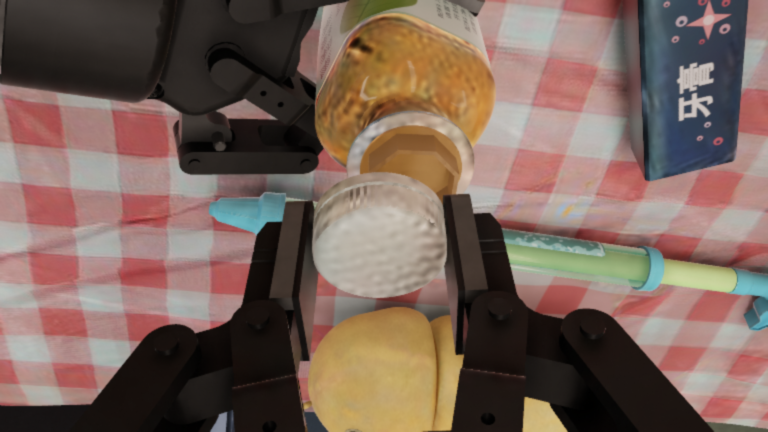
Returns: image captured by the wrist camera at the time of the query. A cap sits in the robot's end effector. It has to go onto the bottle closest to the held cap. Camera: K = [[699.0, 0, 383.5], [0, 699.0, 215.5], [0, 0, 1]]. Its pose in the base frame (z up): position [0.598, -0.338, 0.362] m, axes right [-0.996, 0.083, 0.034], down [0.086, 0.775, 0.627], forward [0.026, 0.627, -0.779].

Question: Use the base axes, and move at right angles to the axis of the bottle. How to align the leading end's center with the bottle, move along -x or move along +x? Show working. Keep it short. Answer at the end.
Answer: Move right ≈ 10.5 mm, along [-1.00, 0.01, 0.00]
Move farther from the camera ≈ 12.9 mm, along [0.01, 1.00, 0.00]
x: 10.5 × -1.0 + 12.9 × 0.01 = -10.4 mm
Answer: -x

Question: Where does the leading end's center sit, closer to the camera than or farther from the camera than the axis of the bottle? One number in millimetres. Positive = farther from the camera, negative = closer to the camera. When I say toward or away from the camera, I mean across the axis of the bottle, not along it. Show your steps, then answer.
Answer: Leading end at [379, 220], bottle at [412, 188]
Gap along the axis ≈ 30.6 mm
Pushed straight on, it lands at [376, 157]
Its miss has a component of 33.8 px closer to the camera
Scale that way ≈ 2.63 px/mm
Offset = 33.8 / 2.63 = 12.9 mm
Answer: -12.9

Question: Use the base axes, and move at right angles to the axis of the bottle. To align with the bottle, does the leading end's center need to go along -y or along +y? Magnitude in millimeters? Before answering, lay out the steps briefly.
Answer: Move right ≈ 10.5 mm, along [-1.00, 0.01, 0.00]
Move farther from the camera ≈ 12.9 mm, along [0.01, 1.00, 0.00]
y: 10.5 × 0.01 + 12.9 × 1.0 = 13.0 mm
Answer: +y, 13.0 mm

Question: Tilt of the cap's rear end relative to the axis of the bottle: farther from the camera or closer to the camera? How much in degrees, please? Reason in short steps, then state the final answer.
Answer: If it were straight, the cap would be seen about 39° from end-on
It's seen about 46° from end-on
Its rear end leans 46 - 39 = 7° farther from the camera, so its leading end points closer to the camera
Answer: farther, 7°

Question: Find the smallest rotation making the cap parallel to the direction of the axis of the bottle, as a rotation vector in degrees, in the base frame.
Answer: [7, -1, 0]

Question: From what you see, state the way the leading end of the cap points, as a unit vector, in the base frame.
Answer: [-0.03, -0.11, -0.99]

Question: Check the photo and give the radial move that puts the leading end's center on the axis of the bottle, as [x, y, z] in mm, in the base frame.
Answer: [-10.4, 13.0, 0.0]

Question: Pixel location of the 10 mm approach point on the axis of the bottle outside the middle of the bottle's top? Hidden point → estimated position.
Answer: [415, 207]

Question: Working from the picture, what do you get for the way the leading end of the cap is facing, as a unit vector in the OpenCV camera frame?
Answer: [-0.02, -0.71, 0.70]
